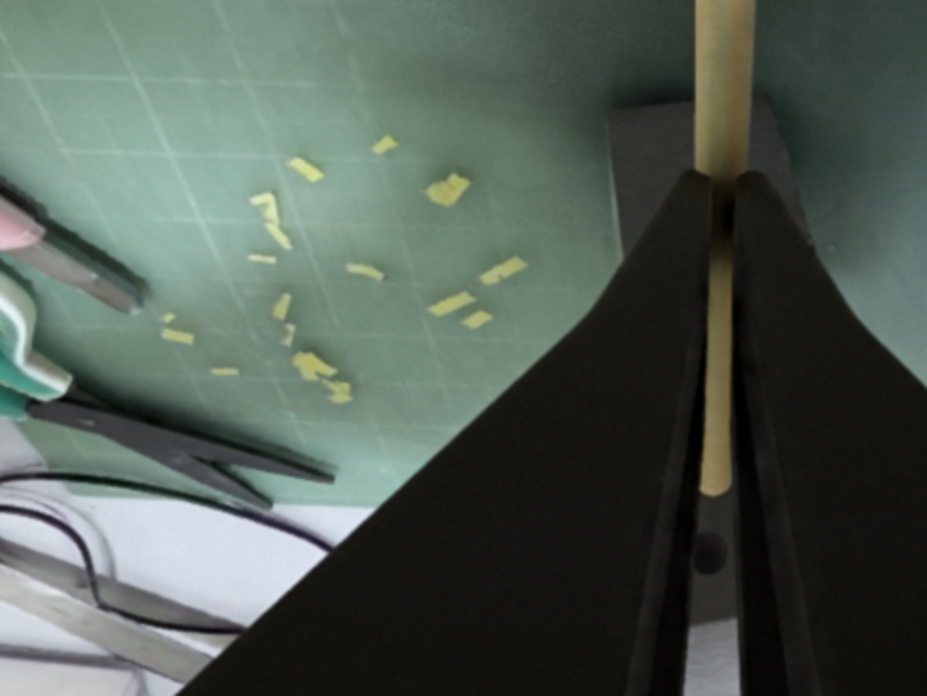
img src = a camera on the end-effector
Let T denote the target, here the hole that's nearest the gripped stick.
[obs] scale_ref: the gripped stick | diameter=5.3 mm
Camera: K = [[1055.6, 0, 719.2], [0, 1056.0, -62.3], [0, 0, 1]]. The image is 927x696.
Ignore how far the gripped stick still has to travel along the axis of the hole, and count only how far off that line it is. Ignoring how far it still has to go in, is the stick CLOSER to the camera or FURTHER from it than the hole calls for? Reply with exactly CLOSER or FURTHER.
FURTHER
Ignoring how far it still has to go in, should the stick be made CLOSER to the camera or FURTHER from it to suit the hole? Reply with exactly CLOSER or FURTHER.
CLOSER
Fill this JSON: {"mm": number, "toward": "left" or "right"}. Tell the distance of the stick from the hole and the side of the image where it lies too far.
{"mm": 0.6, "toward": "right"}
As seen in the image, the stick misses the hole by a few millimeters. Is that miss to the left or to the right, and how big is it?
To the right, 0.6 mm
